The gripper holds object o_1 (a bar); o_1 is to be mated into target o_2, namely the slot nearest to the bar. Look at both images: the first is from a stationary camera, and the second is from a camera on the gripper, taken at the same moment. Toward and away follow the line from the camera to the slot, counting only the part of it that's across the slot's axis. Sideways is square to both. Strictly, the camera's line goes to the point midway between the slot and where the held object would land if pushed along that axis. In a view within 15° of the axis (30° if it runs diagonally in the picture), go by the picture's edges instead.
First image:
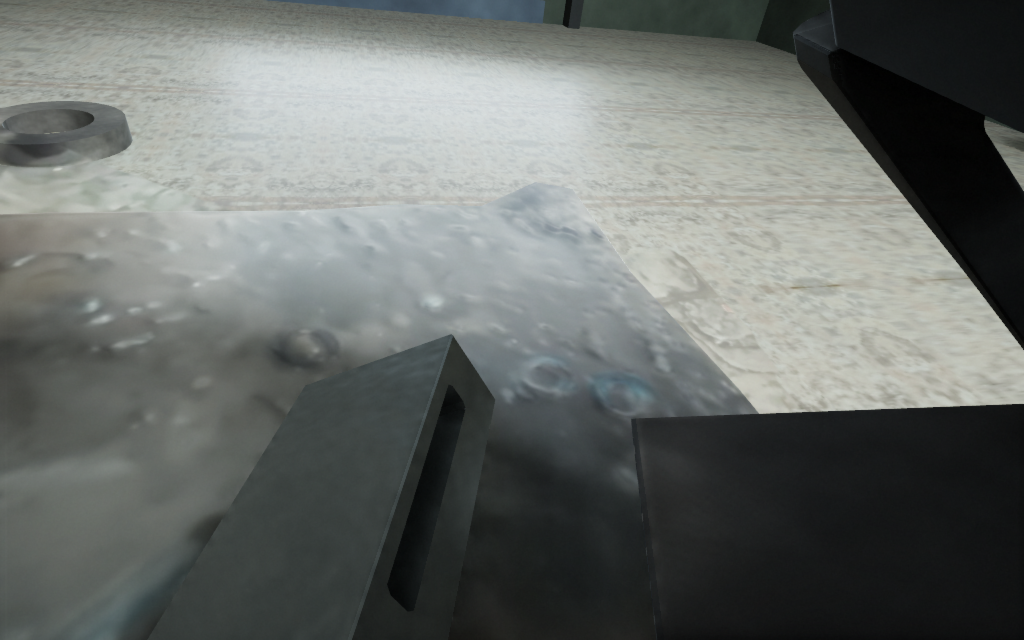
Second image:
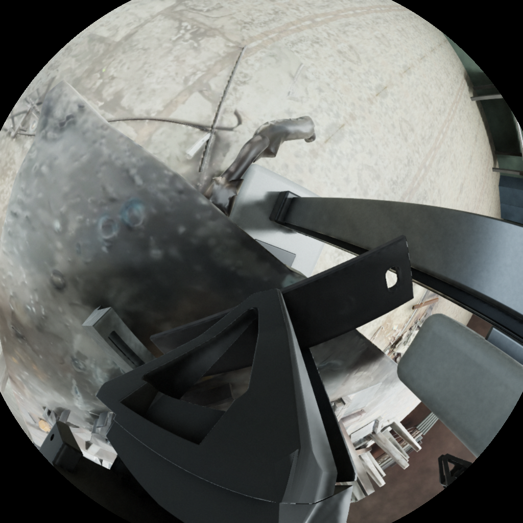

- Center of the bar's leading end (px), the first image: (641, 521)

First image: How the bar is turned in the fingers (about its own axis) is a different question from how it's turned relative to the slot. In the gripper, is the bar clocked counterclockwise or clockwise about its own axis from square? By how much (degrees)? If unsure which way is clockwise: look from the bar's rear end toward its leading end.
2° clockwise
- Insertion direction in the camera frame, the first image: [-0.89, 0.31, 0.34]
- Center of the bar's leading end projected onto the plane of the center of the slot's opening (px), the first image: (449, 558)
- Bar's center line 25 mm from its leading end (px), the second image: (199, 352)

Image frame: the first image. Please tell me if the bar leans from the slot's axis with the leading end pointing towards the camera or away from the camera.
Towards
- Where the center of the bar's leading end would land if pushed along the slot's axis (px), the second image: (146, 354)
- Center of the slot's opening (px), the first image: (434, 479)

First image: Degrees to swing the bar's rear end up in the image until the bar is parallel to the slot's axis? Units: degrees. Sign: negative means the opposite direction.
11

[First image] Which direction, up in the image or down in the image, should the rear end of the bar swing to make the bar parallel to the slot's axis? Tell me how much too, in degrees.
11° up
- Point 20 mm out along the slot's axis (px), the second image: (142, 358)
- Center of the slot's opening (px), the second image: (131, 355)
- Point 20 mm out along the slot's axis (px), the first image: (531, 454)

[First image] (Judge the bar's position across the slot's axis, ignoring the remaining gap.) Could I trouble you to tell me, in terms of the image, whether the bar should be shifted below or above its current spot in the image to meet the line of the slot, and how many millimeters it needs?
Above, 13.9 mm

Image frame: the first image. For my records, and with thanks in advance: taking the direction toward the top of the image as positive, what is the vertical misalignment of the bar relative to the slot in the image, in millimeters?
-13.9 mm
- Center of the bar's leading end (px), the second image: (171, 359)
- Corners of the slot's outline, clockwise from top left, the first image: (449, 381), (466, 405), (412, 616), (385, 590)

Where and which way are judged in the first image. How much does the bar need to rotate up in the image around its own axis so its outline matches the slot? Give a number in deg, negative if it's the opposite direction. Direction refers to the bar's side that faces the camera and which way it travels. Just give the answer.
-1

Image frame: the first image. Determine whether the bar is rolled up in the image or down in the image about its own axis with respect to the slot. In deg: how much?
1° up

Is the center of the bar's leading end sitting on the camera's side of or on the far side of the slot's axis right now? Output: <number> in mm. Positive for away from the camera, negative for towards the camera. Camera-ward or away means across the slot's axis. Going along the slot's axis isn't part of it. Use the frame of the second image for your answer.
13.6

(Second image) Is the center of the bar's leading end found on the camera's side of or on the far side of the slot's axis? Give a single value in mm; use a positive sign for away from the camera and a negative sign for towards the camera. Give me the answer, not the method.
13.6

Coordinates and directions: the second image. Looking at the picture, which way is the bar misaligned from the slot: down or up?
Up
